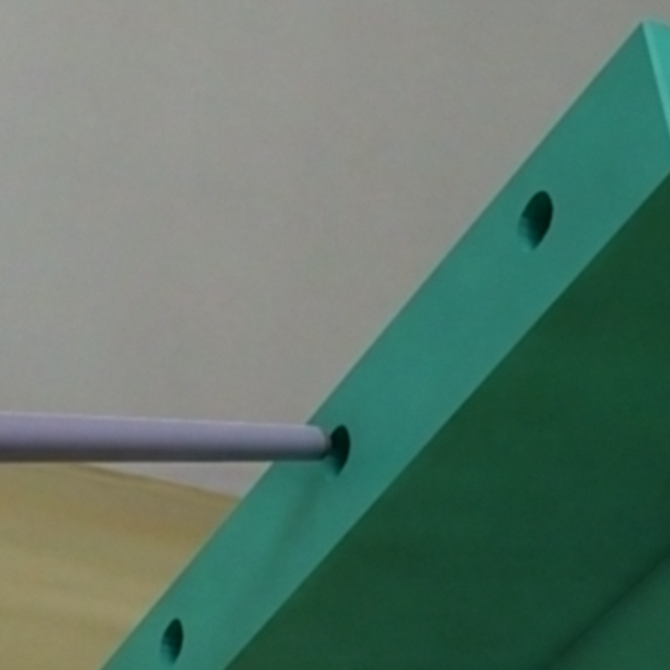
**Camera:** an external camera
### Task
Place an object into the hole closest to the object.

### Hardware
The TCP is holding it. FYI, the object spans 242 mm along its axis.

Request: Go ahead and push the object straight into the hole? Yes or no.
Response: No. Tilt the object's rear end 10 degrees up in the image and 19 degrees away from the camera, pivoting on its leading end. Then slide it straight in.

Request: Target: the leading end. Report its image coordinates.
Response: (320, 444)

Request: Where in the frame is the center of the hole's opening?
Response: (335, 453)

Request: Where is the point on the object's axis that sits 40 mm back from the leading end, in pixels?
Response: (50, 439)

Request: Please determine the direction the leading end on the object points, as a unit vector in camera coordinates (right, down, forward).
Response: [0.78, 0.01, 0.63]

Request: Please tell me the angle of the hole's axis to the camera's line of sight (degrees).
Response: 64 degrees

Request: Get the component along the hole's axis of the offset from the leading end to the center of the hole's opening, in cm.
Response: 0.21 cm

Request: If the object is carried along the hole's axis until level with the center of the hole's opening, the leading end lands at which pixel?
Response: (336, 448)
